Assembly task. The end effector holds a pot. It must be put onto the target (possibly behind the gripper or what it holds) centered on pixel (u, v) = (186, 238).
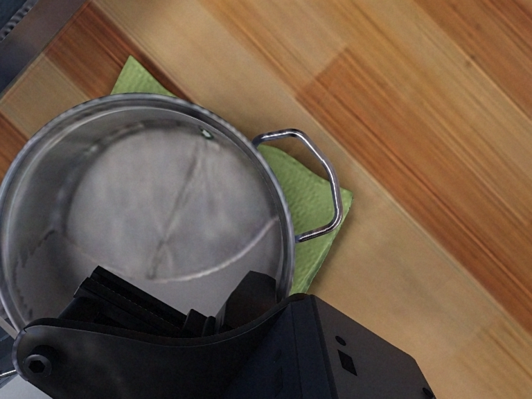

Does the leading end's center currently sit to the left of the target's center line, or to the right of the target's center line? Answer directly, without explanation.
left
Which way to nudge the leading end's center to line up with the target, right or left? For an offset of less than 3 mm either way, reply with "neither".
right
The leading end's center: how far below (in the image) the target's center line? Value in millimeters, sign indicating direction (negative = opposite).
-3
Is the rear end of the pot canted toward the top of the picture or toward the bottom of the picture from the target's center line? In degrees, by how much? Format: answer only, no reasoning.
up, 1°
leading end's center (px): (167, 236)
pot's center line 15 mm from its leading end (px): (153, 243)
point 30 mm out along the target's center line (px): (166, 254)
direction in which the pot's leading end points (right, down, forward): [0.08, -0.07, 0.99]
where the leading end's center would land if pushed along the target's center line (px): (175, 231)
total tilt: 2°
